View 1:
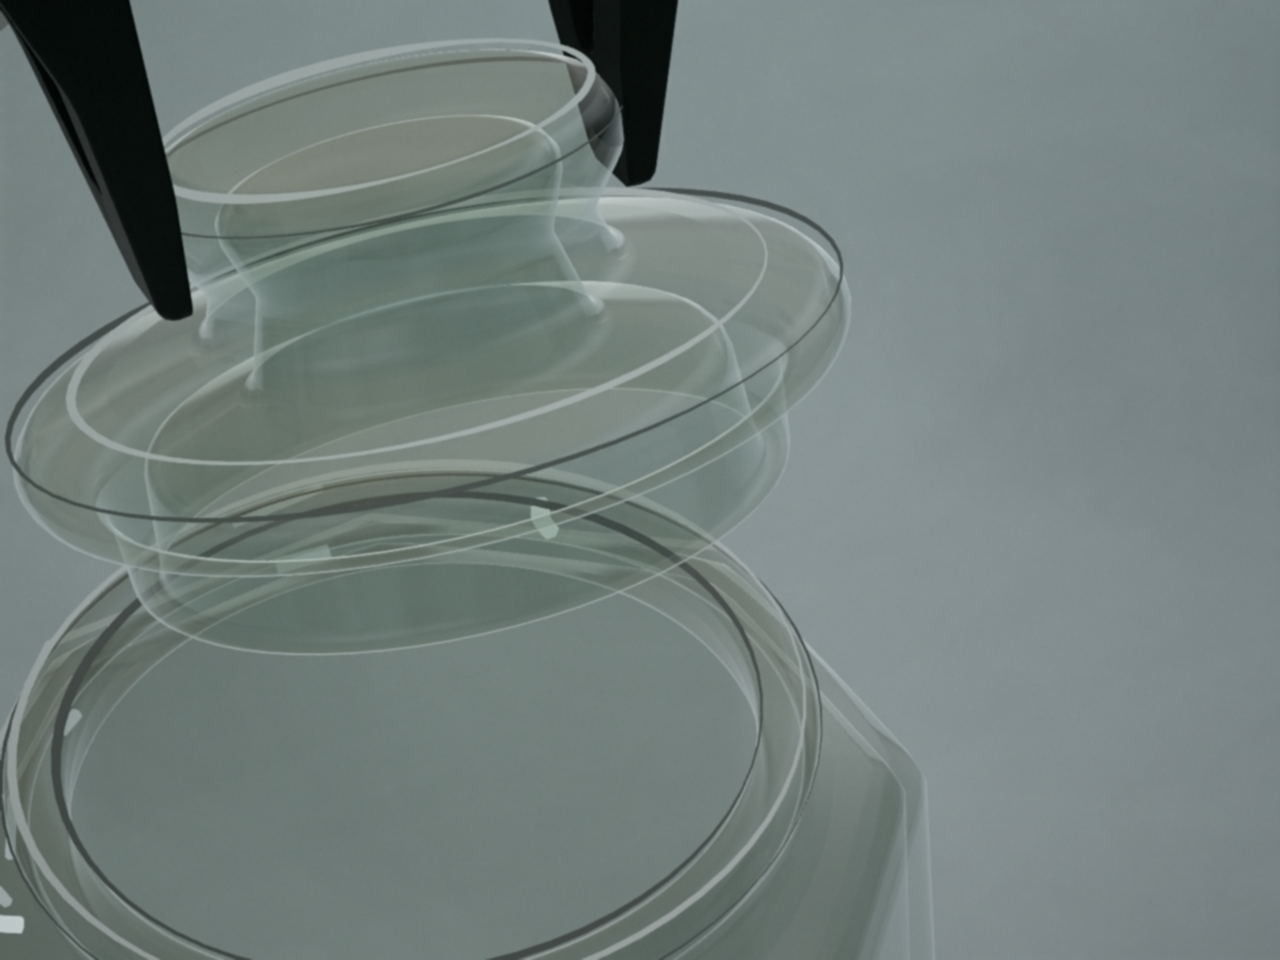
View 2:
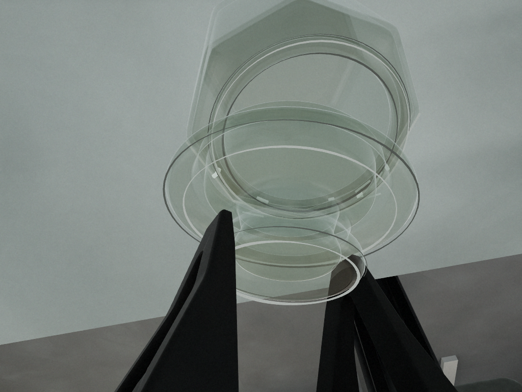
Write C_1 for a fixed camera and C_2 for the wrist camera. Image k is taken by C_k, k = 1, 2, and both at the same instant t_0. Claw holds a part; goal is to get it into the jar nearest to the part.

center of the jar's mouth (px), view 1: (412, 721)
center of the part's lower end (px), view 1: (463, 515)
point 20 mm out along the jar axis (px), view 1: (394, 591)
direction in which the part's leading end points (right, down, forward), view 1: [0.20, 0.91, 0.35]
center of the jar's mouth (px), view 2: (310, 142)
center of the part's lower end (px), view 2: (289, 170)
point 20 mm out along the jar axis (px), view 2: (318, 164)
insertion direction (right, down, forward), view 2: [-0.07, -0.59, 0.81]
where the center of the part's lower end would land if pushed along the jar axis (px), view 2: (283, 144)
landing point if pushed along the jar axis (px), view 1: (480, 660)
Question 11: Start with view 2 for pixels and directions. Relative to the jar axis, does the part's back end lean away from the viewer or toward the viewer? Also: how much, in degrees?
15.1° away
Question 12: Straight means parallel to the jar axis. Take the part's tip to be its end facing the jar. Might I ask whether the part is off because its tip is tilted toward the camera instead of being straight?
Yes
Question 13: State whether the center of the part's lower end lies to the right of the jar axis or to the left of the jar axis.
left
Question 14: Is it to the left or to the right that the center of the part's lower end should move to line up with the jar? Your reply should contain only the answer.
right
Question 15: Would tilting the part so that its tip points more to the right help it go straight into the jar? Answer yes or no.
no
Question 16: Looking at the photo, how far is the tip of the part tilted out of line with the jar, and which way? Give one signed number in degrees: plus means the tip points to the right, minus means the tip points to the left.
13.5°
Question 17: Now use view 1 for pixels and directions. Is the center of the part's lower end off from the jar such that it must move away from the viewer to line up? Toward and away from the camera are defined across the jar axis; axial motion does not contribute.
no
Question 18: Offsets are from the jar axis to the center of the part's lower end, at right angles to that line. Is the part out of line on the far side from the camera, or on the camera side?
On the far side from the camera, 9 mm.
